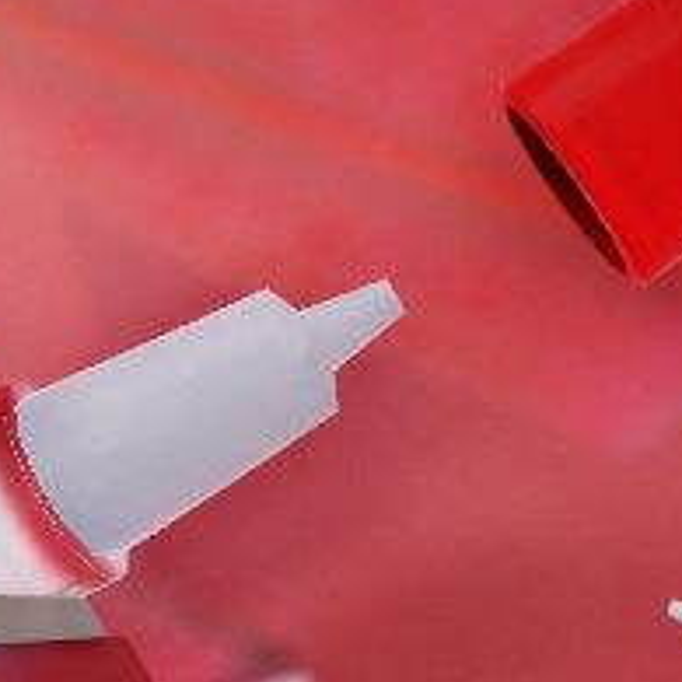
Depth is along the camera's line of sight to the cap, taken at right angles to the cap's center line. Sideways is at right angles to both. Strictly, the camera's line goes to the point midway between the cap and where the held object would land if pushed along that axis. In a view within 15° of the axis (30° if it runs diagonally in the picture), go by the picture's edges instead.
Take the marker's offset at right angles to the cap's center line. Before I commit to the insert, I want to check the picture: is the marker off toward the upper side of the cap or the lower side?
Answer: It's off toward the upper side in the picture.

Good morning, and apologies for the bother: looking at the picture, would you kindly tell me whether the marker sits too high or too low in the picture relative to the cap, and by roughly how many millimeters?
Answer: Too high, by 0.6 mm

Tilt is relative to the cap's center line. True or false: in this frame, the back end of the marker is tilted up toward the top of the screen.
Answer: True

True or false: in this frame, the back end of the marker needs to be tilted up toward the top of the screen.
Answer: False
